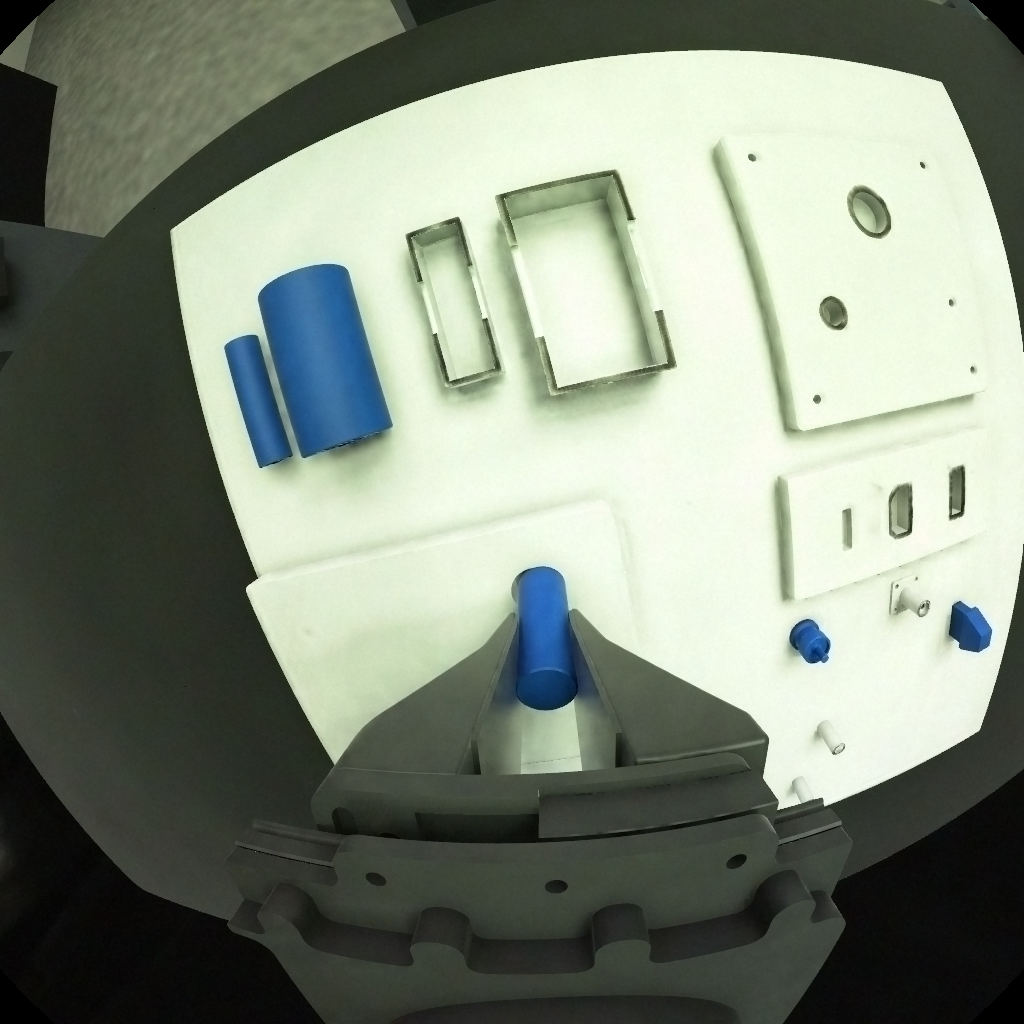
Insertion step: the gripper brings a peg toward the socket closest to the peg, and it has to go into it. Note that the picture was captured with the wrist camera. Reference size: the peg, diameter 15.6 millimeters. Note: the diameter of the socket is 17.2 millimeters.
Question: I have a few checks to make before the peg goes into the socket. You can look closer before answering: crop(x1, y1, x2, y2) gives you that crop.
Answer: crop(420, 510, 610, 700)
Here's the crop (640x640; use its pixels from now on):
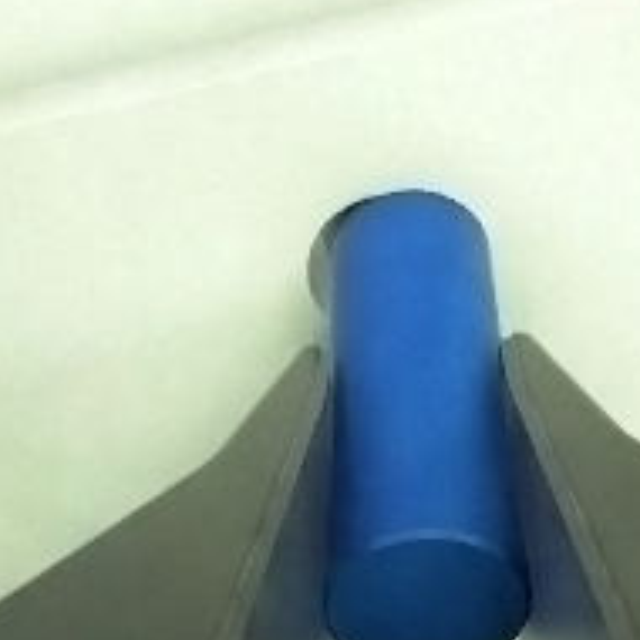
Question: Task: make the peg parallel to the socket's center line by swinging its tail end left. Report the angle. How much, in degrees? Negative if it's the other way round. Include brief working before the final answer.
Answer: Leading end at (411, 255)
30 mm back along its center line: (420, 447)
If it were straight, that would be at (398, 404)
The difference has a component of 26.0 px right
At about 12.11 px/mm, that's 26.0 / 12.11 = 2.1 mm
Its tail end leans asin(2.1 / 30) = 4° that way, so its leading end points left
So: 4
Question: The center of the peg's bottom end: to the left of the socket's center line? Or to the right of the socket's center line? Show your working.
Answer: Leading end at (411, 255), socket at (392, 274)
Gap along the axis ≈ 4.2 mm
Pushed straight in, it lands at (412, 238)
Its miss has a component of 17.0 px right
Scale that way ≈ 9.8 px/mm
Offset = 17.0 / 9.8 = 1.7 mm
So: Right
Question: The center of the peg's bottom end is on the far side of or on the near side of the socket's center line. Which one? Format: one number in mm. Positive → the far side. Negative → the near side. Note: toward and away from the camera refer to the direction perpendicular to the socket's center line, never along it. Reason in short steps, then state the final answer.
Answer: Leading end at (411, 255), socket at (392, 274)
Gap along the axis ≈ 4.2 mm
Pushed straight in, it lands at (412, 238)
Its miss has a component of 37.8 px to the near side
Scale that way ≈ 8.89 px/mm
Offset = 37.8 / 8.89 = 4.3 mm
So: -4.3
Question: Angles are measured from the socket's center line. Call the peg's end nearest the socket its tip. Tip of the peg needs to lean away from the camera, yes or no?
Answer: Yes
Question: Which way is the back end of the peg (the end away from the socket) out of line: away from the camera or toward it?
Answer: Away from the camera
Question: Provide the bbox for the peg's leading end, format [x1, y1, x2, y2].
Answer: [332, 186, 489, 319]
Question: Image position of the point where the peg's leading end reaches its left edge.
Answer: (332, 250)
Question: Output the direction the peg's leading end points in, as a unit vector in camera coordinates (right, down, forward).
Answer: [0.03, -0.40, 0.92]
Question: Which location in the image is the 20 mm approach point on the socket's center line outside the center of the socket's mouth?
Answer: (382, 366)
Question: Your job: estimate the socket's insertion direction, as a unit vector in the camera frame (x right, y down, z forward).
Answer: [0.09, -0.27, 0.96]
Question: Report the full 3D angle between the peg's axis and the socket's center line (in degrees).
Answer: 9
